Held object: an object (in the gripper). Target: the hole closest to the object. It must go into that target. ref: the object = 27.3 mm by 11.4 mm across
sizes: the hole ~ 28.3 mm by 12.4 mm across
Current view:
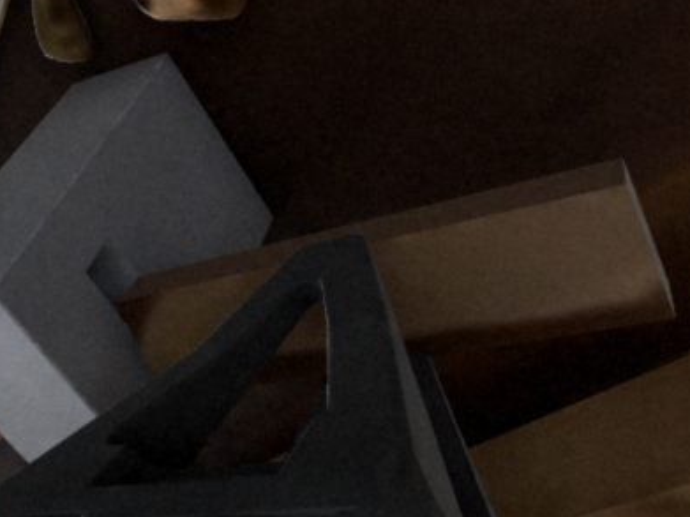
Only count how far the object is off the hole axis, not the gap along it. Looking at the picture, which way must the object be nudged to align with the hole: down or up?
Up
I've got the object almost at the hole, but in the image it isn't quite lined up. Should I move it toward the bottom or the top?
top
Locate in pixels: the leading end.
[151, 337]
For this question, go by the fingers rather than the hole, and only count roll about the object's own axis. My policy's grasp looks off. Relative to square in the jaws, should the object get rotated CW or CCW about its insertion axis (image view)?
CCW
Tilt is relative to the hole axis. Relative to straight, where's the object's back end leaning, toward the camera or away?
It's leaning away from the camera.
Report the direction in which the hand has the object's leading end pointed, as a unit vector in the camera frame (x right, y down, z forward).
[-0.84, 0.29, 0.45]
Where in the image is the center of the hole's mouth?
[128, 293]
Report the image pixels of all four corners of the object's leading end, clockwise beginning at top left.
[138, 276], [185, 370], [165, 399], [116, 302]
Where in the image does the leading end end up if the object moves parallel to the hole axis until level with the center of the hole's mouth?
[133, 339]
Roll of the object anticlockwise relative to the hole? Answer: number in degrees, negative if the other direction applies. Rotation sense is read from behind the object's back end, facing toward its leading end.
-14
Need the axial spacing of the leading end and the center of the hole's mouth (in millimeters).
6 mm
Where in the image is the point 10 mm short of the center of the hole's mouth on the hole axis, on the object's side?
[159, 289]
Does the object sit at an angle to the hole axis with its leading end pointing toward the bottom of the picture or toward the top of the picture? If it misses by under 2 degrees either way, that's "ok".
Down
